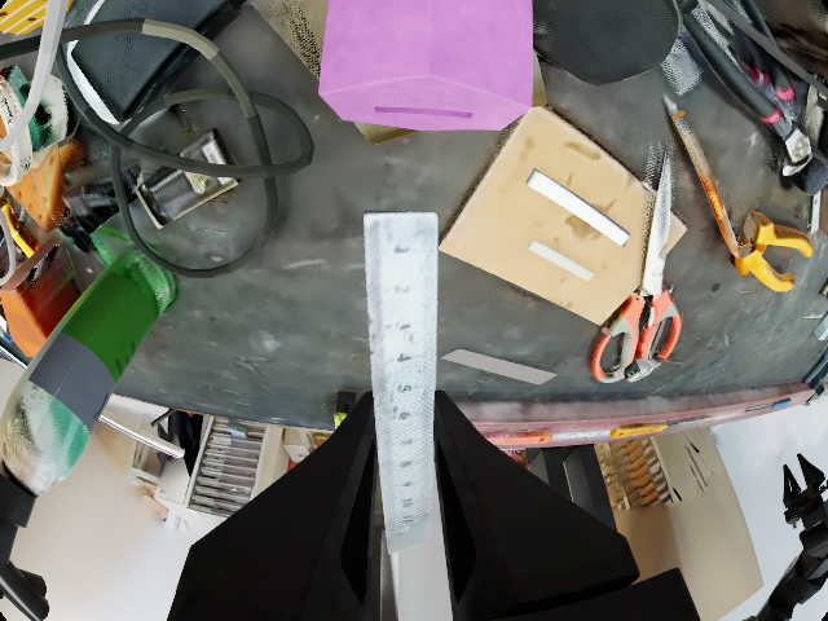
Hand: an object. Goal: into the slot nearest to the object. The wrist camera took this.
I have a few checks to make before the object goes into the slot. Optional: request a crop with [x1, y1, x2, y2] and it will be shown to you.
[160, 50, 600, 490]
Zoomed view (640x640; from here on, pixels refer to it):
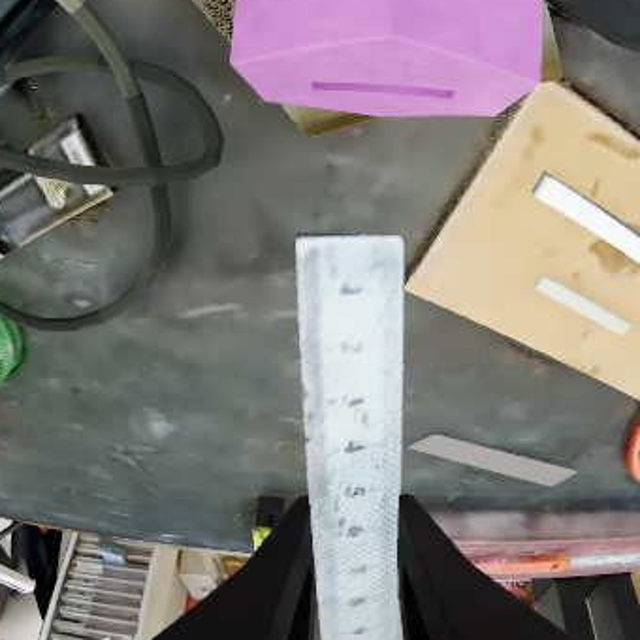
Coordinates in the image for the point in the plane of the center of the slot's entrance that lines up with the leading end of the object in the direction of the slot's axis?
[360, 87]
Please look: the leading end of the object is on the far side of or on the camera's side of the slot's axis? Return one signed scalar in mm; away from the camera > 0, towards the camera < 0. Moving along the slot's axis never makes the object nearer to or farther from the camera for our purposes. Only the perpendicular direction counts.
0.0
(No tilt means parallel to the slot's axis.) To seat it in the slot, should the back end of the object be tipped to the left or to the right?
left
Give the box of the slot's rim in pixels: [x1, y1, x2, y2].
[309, 81, 457, 98]
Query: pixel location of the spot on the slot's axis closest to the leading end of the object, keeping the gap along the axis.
[374, 232]
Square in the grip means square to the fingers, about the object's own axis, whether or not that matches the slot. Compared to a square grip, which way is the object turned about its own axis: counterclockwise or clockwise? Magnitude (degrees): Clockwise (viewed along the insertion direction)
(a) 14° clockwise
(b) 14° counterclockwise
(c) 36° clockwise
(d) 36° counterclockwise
a
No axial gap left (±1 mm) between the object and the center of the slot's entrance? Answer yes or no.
no
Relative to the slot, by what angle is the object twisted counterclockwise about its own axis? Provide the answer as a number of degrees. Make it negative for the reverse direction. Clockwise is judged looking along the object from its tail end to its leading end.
-16
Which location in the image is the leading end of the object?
[351, 230]
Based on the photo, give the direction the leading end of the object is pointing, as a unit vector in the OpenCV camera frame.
[0.00, -0.95, -0.31]
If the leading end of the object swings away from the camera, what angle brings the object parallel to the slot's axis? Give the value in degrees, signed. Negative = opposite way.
0
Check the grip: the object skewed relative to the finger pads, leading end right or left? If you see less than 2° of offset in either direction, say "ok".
ok
